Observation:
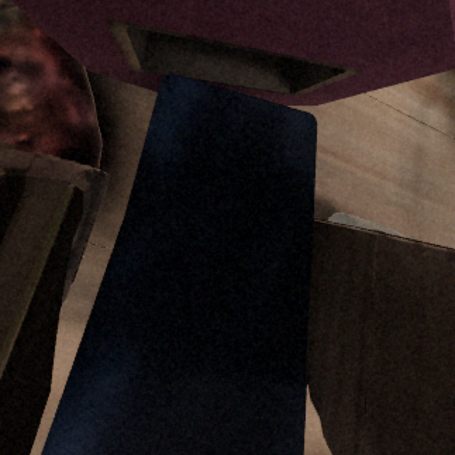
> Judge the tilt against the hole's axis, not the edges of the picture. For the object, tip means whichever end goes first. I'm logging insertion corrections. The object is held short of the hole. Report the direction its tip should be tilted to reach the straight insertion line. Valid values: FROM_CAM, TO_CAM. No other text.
TO_CAM
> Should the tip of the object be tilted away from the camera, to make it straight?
No
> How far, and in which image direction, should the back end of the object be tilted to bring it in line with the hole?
6° to the right
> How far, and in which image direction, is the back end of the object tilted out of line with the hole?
6° to the left
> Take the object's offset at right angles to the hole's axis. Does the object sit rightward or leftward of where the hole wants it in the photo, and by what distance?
Rightward, 2 mm
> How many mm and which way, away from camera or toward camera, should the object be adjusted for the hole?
19 mm toward the camera.
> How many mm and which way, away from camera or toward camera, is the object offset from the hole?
19 mm away from the camera.
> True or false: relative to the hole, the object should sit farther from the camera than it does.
False
